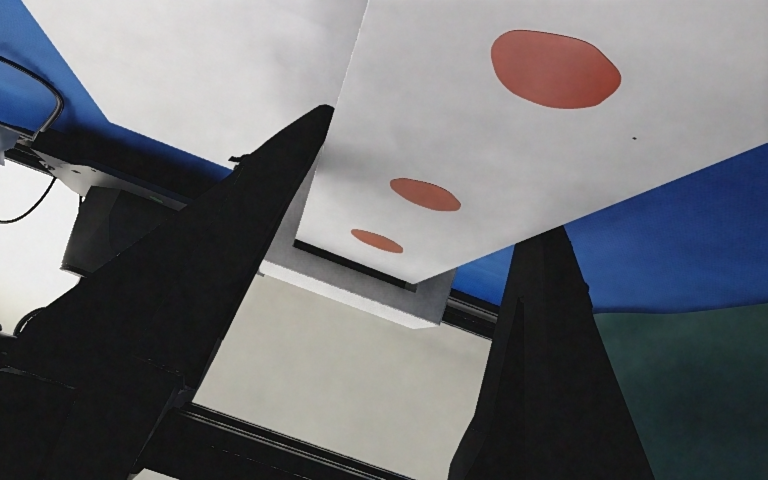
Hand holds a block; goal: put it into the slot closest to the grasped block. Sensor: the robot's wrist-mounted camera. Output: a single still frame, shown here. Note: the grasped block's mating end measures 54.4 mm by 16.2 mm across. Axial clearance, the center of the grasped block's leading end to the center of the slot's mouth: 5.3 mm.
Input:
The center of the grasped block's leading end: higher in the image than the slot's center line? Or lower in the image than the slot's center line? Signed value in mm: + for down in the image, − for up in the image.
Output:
-1
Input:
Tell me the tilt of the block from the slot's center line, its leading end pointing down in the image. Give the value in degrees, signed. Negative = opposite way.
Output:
0
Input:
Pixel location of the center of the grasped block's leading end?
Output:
(361, 244)
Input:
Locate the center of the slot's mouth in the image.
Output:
(362, 249)
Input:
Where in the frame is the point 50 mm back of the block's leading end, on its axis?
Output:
(386, 219)
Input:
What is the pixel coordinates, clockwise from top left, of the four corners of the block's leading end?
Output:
(308, 204), (424, 250), (413, 284), (294, 238)
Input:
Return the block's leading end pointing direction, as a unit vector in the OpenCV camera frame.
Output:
[-0.21, 0.18, 0.96]
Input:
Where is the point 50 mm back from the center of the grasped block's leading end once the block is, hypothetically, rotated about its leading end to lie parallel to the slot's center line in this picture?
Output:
(385, 218)
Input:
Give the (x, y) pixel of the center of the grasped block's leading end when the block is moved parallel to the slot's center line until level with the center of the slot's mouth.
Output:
(359, 246)
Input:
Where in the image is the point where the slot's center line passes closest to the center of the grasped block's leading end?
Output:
(364, 247)
